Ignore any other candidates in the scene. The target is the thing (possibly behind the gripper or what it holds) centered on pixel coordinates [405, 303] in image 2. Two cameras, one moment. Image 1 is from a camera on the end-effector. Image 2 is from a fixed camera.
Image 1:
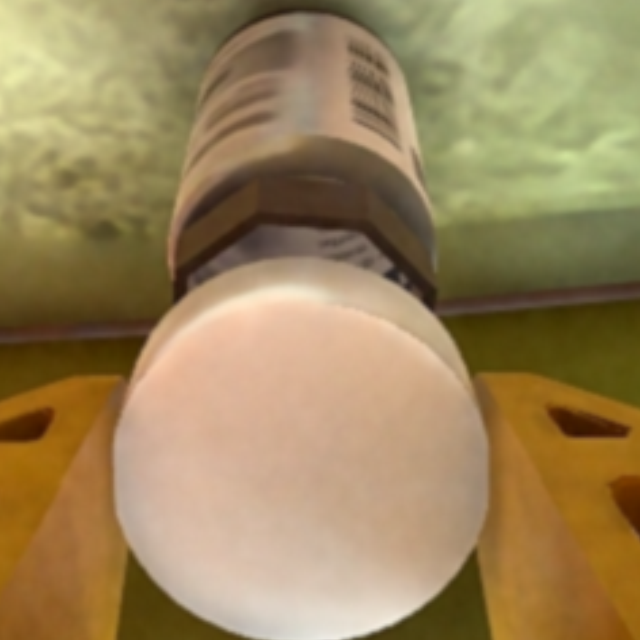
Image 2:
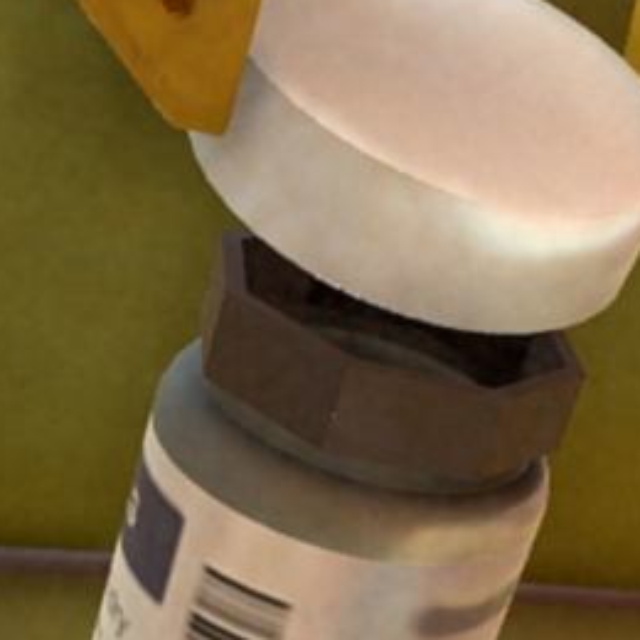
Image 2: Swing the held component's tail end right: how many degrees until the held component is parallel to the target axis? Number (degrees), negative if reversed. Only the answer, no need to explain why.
-4
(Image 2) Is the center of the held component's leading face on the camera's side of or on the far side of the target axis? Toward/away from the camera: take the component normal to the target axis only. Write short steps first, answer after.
Image 2: leading end at (417, 187), target at (405, 303)
Image 1: leading end at (300, 417), target at (301, 323)
Let g be the gap along the axis, d the offset away from image 2's camera, and s the offset to the right in image 2
s ≈ -1.7 mm
In image 2 it looks 8.4 mm out along the axis: 0.93 g + 0.36 d = 8.4
In image 1 it looks 8.8 mm out along the axis: 0.63 g + 0.74 d - 0.23 s = 8.8
Solving: g = 6.9 mm, d = 5.5 mm
Final answer: far side
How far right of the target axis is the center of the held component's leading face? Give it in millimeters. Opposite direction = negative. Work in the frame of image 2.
-1.7
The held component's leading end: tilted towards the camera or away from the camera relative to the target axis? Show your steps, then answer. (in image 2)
If it were straight, the held component would be seen about 73° from end-on
It's seen about 59° from end-on
Its tail end leans 73 - 59 = 14° towards the camera, so its leading end points away from the camera
Final answer: away
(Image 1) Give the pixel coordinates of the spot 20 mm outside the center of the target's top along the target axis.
(299, 482)
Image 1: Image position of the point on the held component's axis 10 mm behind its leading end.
(300, 478)
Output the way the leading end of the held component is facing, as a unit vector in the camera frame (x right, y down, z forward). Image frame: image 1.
[0.02, -0.19, 0.98]
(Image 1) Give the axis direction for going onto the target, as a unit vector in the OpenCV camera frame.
[0.03, -0.43, 0.90]
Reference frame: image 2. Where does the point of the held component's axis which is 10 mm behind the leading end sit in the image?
(464, 71)
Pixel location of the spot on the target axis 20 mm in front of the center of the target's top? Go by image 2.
(491, 38)
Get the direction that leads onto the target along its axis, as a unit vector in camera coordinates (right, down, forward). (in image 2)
[-0.36, 0.84, 0.40]
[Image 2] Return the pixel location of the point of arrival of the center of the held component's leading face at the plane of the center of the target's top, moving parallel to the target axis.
(390, 271)
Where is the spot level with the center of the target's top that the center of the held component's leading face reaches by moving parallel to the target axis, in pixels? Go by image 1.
(300, 367)
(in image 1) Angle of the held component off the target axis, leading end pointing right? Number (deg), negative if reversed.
0
